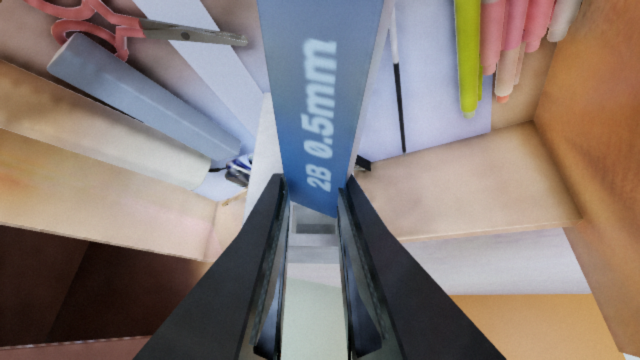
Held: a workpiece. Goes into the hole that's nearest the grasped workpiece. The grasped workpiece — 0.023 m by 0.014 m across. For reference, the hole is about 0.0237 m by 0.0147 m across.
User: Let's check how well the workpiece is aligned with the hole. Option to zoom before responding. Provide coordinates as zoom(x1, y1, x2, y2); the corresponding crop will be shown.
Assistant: zoom(170, 20, 460, 310)
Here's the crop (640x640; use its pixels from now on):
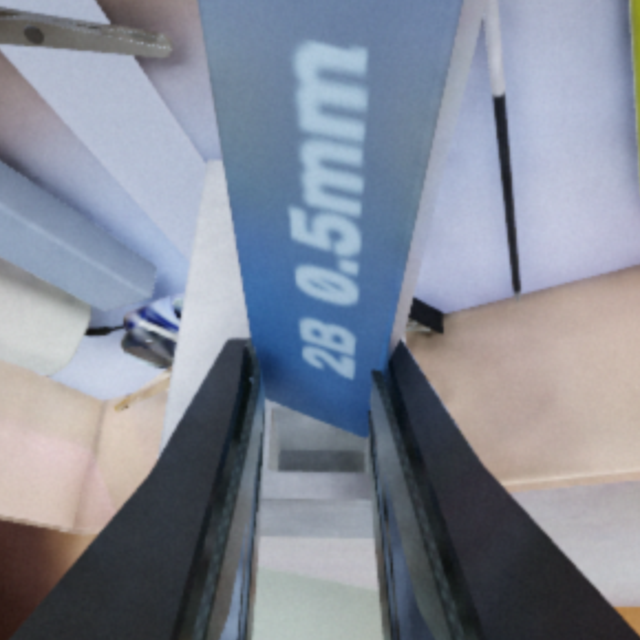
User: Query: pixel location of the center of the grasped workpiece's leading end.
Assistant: (326, 390)
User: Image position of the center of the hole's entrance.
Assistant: (323, 439)
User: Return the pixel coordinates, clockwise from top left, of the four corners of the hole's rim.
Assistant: (271, 406), (377, 409), (379, 473), (267, 471)
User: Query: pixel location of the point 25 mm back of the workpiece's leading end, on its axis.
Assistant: (330, 312)
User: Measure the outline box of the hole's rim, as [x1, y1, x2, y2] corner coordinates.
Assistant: [267, 406, 379, 473]
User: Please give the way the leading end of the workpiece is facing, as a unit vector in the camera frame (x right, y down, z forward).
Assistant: [-0.03, 0.55, 0.83]
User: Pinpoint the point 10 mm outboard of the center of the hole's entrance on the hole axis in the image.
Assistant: (324, 423)
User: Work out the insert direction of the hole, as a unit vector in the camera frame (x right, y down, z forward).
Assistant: [-0.03, 0.46, 0.89]
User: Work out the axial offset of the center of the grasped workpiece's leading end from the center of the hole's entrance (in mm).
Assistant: 14.6
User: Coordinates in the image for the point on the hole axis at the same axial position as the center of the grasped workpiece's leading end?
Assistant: (325, 415)
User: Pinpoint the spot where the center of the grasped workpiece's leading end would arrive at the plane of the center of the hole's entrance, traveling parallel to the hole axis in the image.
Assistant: (324, 416)
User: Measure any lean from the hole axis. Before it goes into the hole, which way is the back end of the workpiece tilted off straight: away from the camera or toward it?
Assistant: The back end is tilted 6° away from the camera.
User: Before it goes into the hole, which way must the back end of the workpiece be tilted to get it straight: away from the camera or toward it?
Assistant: The back end must be tilted 6° toward the camera.
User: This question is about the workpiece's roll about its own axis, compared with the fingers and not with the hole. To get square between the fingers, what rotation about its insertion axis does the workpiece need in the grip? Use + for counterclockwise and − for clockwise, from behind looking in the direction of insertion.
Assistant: 24°
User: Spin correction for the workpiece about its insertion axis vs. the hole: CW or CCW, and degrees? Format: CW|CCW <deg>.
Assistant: CCW 22
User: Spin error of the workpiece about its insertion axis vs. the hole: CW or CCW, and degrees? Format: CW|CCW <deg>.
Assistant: CW 22
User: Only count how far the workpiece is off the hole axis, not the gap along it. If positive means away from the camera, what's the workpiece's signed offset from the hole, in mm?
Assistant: +5.2 mm
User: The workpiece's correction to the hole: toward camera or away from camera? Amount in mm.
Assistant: Toward camera, 5.2 mm.
